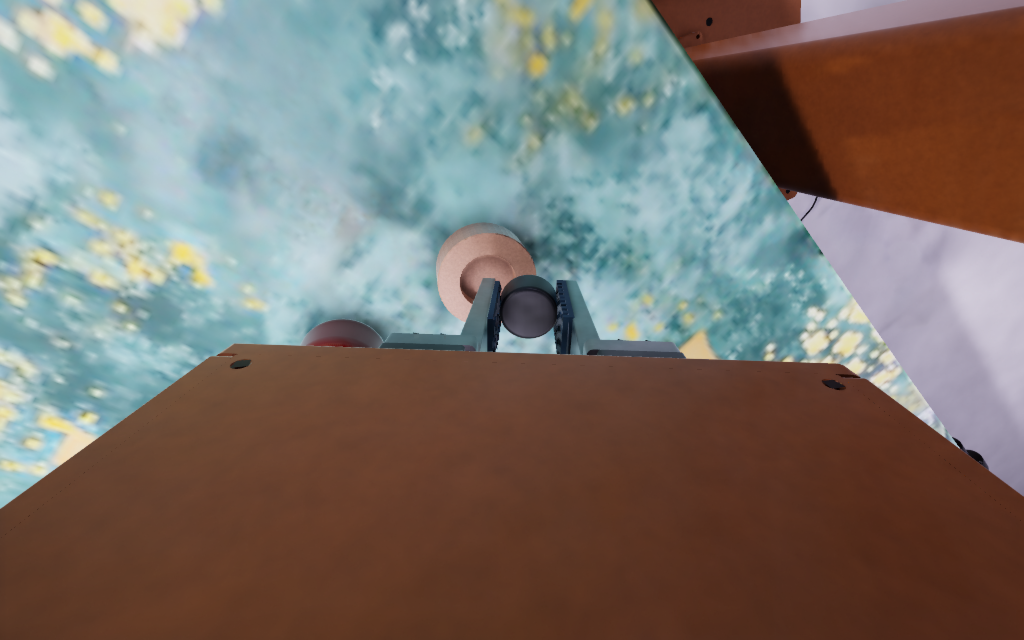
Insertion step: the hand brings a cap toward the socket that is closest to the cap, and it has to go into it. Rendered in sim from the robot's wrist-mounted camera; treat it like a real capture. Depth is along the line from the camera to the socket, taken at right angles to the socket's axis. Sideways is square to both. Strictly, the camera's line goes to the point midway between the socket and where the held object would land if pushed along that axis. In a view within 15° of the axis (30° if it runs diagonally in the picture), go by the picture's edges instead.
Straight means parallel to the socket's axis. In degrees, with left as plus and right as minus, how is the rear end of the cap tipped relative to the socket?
+13°
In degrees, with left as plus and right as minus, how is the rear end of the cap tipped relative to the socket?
+13°
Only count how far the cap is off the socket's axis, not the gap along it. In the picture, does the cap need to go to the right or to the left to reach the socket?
It needs to go to the left.
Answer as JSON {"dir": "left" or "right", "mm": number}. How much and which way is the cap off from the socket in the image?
{"dir": "right", "mm": 13.7}
